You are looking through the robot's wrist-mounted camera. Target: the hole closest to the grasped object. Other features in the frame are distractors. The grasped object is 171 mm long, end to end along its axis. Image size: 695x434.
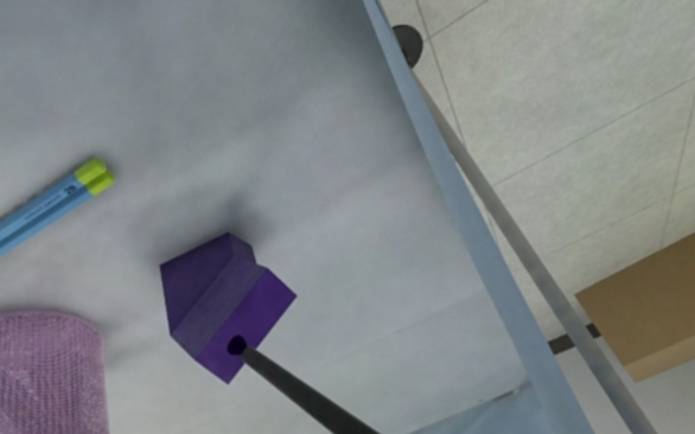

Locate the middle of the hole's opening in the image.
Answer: (237, 345)

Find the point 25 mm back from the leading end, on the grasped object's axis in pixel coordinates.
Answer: (270, 371)

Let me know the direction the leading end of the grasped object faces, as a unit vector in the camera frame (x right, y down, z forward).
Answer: [-0.36, -0.12, 0.93]

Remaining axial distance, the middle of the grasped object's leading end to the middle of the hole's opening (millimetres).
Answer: 22.2 mm

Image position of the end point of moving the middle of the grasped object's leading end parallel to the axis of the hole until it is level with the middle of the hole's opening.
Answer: (229, 340)

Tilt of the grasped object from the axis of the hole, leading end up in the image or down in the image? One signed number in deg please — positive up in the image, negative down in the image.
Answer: -6

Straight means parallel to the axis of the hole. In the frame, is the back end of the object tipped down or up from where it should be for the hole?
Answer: up

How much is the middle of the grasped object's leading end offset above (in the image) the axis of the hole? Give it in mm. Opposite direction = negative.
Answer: +3.2

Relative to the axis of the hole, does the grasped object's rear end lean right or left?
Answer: Left

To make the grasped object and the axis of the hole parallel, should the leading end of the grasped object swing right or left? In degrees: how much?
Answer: 6° left
